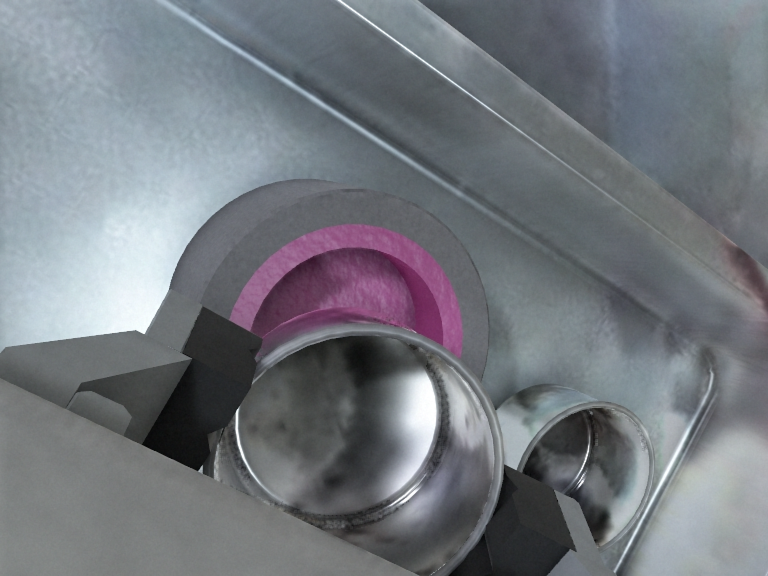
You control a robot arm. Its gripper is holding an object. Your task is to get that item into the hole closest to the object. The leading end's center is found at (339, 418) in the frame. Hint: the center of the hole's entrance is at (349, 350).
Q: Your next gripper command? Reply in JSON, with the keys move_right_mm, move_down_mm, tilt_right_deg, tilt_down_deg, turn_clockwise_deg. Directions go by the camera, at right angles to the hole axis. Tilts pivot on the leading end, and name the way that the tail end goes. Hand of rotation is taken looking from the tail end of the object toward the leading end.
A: {"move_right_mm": 11.1, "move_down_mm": -3.8, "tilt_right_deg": 12, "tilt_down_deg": 2, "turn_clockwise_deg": 0}
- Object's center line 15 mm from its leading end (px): (350, 450)
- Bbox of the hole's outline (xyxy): [247, 247, 442, 448]

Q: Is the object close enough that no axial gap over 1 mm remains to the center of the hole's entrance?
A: No
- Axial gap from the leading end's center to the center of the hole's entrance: 26.4 mm
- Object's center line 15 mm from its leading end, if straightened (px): (371, 451)
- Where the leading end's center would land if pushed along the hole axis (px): (297, 374)
